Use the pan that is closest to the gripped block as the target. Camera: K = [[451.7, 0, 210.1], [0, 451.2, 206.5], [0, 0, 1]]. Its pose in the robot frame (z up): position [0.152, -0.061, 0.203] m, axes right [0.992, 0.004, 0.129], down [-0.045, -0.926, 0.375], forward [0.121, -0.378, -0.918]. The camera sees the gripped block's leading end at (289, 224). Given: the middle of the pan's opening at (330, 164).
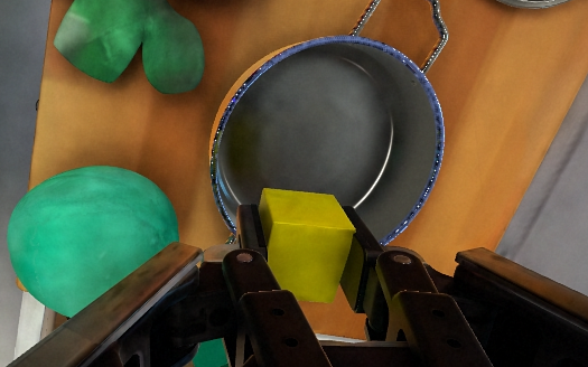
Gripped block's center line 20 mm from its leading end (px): (302, 250)
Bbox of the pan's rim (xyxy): [216, 42, 439, 264]
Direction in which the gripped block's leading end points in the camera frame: [-0.06, -0.41, 0.91]
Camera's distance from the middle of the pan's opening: 19.2 cm
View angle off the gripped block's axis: 29°
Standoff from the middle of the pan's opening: 18.0 mm
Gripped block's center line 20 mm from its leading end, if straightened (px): (306, 248)
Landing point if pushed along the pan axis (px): (277, 207)

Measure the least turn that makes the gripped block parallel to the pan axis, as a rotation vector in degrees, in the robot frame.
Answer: [-2, 4, 0]

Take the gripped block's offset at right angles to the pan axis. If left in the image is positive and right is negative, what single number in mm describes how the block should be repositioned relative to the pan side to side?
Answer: -21.2 mm

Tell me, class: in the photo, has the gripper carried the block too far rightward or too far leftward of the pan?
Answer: It has carried it too far leftward.

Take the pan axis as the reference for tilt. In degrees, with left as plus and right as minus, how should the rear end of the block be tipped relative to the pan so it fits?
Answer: -4°

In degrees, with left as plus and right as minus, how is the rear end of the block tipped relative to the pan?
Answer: +4°

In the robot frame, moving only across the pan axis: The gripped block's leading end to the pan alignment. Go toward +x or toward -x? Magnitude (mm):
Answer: 21.1 mm +x

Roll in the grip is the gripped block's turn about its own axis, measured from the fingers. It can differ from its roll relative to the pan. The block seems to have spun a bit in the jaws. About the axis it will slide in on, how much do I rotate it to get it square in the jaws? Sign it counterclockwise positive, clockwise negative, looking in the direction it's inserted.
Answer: 8°

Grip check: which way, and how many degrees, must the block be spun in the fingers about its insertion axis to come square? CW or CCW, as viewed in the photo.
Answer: CCW 8°

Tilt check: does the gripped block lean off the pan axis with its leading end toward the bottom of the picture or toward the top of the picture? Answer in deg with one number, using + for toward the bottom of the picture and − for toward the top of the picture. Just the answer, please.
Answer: -2

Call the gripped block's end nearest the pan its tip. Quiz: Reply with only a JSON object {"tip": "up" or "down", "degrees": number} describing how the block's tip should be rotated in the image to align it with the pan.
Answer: {"tip": "down", "degrees": 2}

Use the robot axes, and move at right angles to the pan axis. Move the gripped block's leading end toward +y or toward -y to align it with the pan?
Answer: +y

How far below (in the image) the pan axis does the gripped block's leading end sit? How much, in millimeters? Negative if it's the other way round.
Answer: 17.8

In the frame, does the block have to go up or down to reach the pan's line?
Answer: It has to go up in the frame.
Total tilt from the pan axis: 5°
